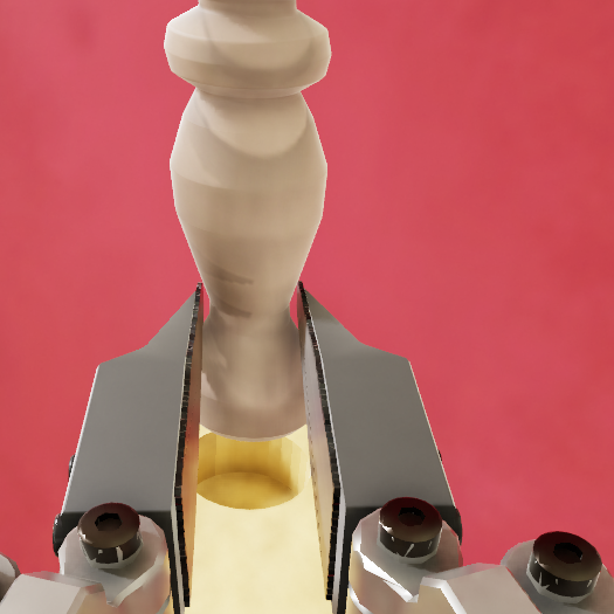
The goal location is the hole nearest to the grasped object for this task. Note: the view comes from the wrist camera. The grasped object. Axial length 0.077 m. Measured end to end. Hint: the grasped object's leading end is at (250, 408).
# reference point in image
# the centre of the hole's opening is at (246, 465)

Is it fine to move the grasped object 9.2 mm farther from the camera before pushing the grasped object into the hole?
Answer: No. Swing the grasped object's back end 2.1° closer to the camera, pivoting on its leading end. Then make that move, and push it straight in.
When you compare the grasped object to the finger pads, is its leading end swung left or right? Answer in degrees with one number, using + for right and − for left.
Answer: -2.8
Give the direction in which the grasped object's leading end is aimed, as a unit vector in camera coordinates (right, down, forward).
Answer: [-0.03, 0.82, 0.57]
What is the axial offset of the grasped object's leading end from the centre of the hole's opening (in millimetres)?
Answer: 22.4
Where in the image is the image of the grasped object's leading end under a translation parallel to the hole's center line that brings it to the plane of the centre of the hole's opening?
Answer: (245, 498)
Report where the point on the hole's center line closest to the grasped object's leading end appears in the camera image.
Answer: (250, 377)
